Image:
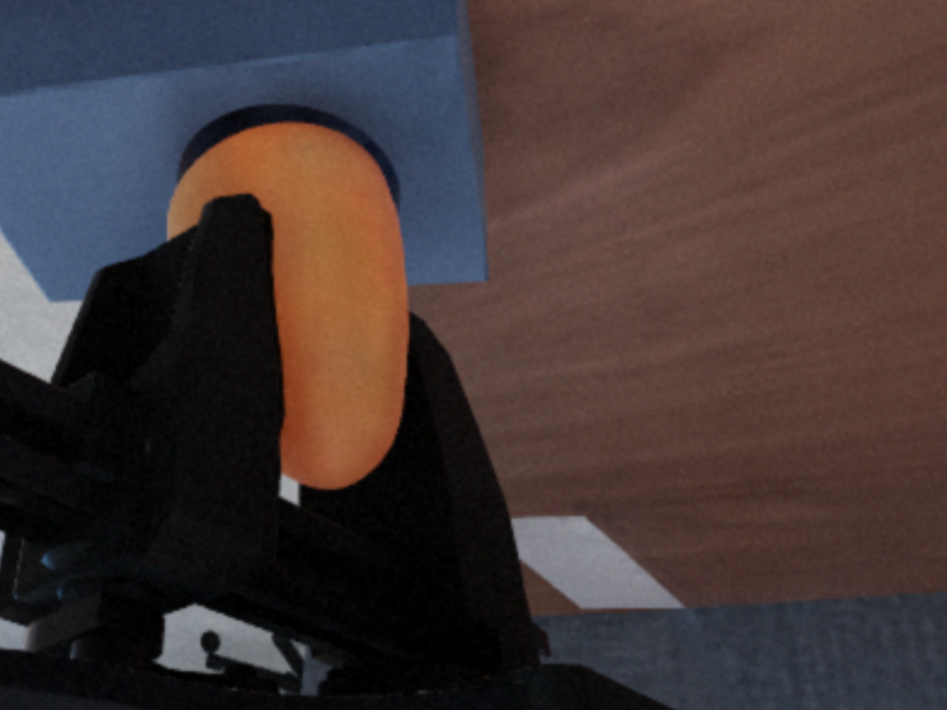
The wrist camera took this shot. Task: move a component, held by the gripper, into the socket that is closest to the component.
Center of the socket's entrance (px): (288, 190)
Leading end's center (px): (278, 212)
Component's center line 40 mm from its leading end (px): (325, 424)
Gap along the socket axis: 9.3 mm
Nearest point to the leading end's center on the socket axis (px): (281, 232)
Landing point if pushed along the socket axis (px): (285, 170)

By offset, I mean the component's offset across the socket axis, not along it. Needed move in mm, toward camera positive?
-4.7 mm

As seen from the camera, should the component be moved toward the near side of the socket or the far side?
far

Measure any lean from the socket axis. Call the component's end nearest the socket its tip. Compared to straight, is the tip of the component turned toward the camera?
No

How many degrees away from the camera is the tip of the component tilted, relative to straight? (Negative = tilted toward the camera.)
8°
